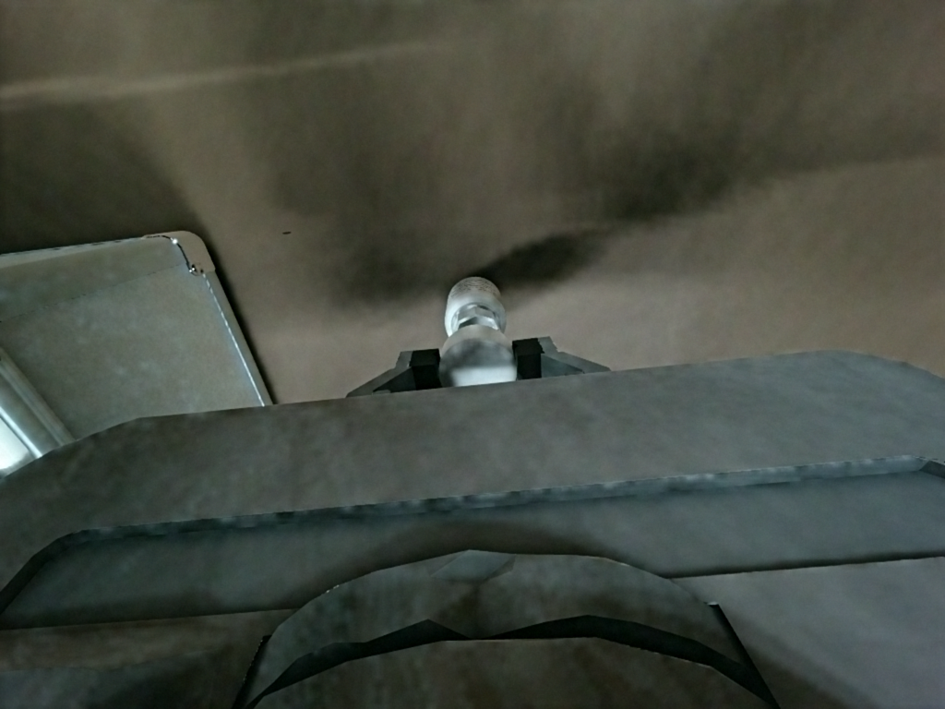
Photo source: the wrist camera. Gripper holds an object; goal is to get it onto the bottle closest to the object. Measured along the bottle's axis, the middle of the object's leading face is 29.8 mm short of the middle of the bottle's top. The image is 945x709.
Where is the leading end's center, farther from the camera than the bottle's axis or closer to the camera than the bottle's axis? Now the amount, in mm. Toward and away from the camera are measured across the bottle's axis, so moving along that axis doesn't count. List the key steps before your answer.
Leading end at (477, 357), bottle at (476, 337)
Gap along the axis ≈ 29.8 mm
Pushed straight on, it lands at (476, 329)
Its miss has a component of 7.6 px closer to the camera
Scale that way ≈ 1.89 px/mm
Offset = 7.6 / 1.89 = 4.0 mm
Final answer: closer, 4.0 mm
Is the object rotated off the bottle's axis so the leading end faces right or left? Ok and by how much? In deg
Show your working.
Leading end at (477, 357)
10 mm back along its center line: (477, 369)
If it were straight, that would be at (477, 369)
The difference has a component of 0.3 px left
At about 2.61 px/mm, that's 0.3 / 2.61 = 0.1 mm
Its rear end leans asin(0.1 / 10) = 1° that way, so its leading end points right
Final answer: right, 1°
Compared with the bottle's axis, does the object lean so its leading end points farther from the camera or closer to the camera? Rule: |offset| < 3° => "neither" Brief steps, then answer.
If it were straight, the object would be seen about 28° from end-on
It's seen about 27° from end-on
Its rear end leans 28 - 27 = 1° closer to the camera, so its leading end points farther from the camera
Final answer: neither
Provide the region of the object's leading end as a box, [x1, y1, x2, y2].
[441, 324, 513, 388]
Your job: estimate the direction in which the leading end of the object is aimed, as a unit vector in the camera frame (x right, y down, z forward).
[0.00, -0.44, 0.90]
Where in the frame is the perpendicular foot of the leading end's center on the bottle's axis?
(477, 366)
